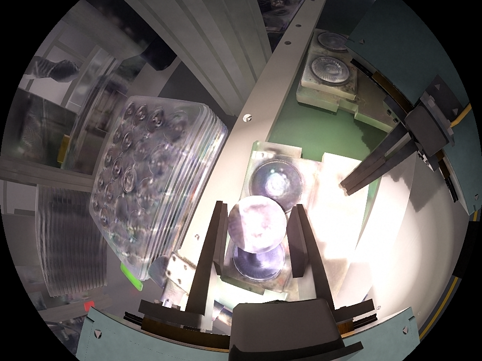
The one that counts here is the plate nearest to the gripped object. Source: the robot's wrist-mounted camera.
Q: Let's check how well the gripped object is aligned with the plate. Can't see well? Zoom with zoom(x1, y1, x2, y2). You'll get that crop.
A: zoom(140, 80, 420, 360)
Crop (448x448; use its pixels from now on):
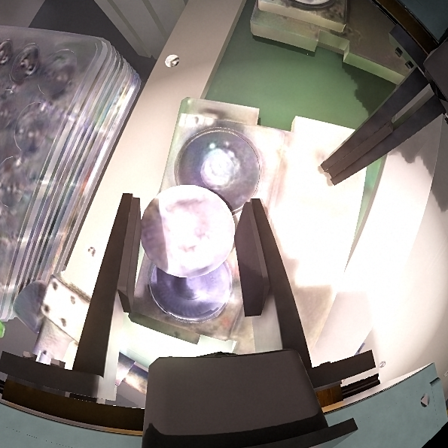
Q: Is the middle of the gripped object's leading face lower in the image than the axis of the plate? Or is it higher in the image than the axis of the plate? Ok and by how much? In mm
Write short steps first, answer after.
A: Leading end at [188, 229], plate at [205, 230]
Gap along the axis ≈ 22.6 mm
Pushed straight on, it lands at [196, 225]
Its miss has a component of 4.8 px toward the top of the picture
Scale that way ≈ 1.8 px/mm
Offset = 4.8 / 1.8 = 2.7 mm
=> 2.7 mm higher
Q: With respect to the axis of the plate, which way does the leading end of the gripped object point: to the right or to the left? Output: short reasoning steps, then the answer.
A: Leading end at [188, 229]
10 mm back along its center line: [189, 225]
If it were straight, that would be at [183, 232]
The difference has a component of 6.4 px to the right
At about 2.26 px/mm, that's 6.4 / 2.26 = 2.8 mm
Its rear end leans asin(2.8 / 10) = 16° that way, so its leading end points to the left
=> left
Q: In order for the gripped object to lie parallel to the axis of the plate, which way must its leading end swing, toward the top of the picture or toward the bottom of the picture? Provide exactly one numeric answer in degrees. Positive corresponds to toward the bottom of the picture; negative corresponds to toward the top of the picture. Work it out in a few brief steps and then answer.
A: Leading end at [188, 229]
10 mm back along its center line: [189, 225]
If it were straight, that would be at [183, 232]
The difference has a component of 6.8 px toward the top of the picture
At about 2.28 px/mm, that's 6.8 / 2.28 = 3.0 mm
Its rear end leans asin(3.0 / 10) = 17° that way, so its leading end points toward the bottom of the picture
=> -17
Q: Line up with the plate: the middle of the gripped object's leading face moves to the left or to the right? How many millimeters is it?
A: 4.8 mm right
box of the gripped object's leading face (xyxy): [139, 185, 234, 277]
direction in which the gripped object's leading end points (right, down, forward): [0.01, 0.44, 0.90]
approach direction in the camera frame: [0.30, 0.15, 0.94]
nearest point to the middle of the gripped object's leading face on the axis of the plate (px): [198, 235]
